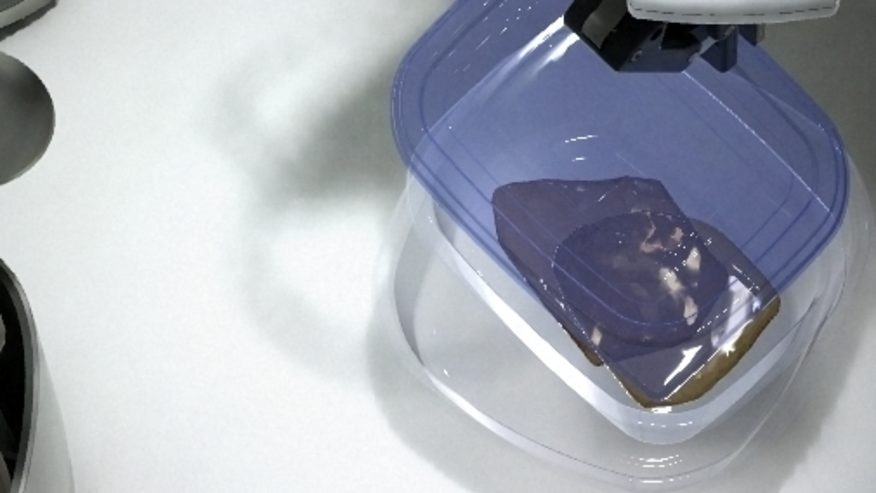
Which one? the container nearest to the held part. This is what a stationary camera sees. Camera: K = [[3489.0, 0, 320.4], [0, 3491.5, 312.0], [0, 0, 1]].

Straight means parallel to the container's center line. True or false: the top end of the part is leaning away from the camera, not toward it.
False

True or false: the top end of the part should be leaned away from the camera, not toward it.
True

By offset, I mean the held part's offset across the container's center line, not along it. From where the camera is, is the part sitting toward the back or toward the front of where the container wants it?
back

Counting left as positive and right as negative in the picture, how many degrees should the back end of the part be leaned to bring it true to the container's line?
-4°

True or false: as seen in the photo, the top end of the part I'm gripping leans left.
True

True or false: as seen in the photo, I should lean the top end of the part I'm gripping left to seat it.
False

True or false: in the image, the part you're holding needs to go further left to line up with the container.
False
